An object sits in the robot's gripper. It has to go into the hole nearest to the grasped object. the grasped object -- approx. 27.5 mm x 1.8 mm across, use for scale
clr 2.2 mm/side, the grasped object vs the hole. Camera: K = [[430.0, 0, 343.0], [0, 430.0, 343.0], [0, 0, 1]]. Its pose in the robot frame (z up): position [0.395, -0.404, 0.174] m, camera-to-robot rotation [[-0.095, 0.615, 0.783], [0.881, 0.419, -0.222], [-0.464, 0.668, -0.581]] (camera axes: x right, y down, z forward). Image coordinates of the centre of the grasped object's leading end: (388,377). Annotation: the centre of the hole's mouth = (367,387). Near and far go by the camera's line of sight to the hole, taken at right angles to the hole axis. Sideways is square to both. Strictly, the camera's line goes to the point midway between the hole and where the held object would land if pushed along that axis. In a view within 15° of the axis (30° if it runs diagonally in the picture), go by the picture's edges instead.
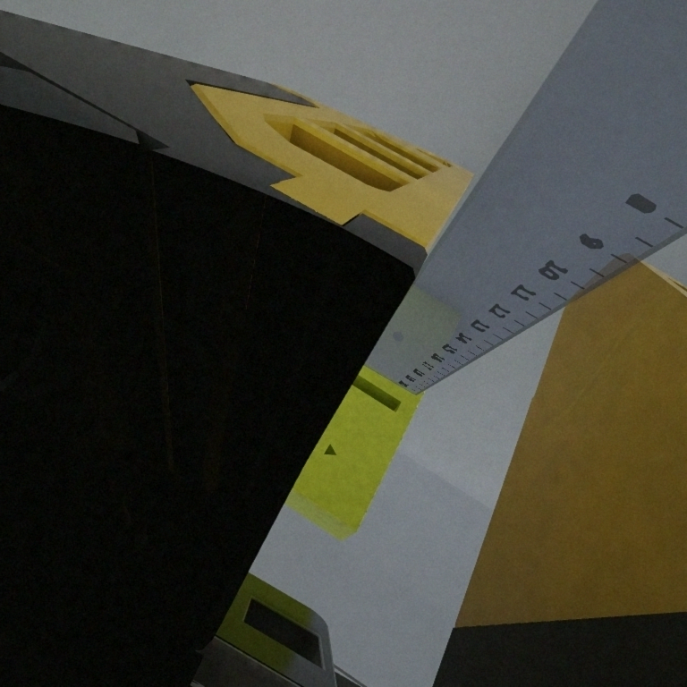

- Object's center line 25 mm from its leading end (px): (404,361)
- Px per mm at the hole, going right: 2.3
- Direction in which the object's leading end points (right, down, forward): [-0.13, 0.29, 0.95]
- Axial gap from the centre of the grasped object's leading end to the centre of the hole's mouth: 15.6 mm
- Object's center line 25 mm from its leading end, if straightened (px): (411,345)
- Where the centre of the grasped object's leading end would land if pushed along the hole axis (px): (375,393)

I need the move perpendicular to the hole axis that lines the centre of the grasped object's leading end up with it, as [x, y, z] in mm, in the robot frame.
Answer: [-0.8, -4.2, -0.3]

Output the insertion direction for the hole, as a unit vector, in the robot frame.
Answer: [0.98, -0.19, 0.00]

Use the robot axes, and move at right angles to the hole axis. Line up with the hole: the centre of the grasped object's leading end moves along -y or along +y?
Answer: -y

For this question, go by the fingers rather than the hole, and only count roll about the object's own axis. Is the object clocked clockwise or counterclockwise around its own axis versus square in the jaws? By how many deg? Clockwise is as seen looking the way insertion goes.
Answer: 1° clockwise

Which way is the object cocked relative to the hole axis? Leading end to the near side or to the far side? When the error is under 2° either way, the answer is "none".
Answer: Far side

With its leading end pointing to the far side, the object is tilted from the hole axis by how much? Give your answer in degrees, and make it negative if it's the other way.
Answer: 17

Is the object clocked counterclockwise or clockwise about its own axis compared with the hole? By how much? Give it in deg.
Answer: 3° counterclockwise

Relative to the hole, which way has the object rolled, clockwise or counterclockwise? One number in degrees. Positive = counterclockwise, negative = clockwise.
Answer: 3

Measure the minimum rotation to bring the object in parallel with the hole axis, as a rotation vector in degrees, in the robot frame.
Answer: [-3, -17, 2]
